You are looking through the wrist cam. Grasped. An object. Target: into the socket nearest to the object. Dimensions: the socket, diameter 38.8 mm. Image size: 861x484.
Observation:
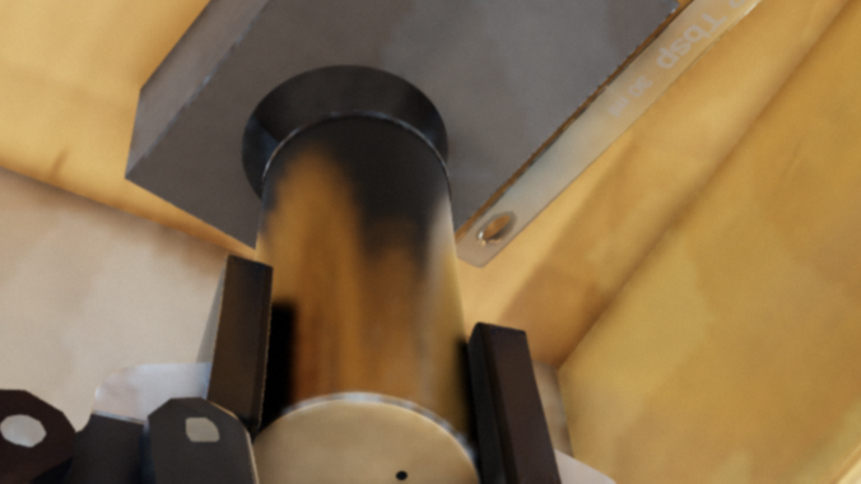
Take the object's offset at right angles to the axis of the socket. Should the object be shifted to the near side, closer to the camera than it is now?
No
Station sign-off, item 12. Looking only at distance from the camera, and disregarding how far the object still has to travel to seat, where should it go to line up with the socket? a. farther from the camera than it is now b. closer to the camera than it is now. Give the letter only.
a
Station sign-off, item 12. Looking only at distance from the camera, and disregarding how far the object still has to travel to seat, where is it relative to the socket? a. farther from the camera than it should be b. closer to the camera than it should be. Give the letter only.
b
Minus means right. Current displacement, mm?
-1.6 mm
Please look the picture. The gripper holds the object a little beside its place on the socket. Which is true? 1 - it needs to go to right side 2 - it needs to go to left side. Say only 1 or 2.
2
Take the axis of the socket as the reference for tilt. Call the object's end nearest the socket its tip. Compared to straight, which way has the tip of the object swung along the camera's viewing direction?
Away from the camera
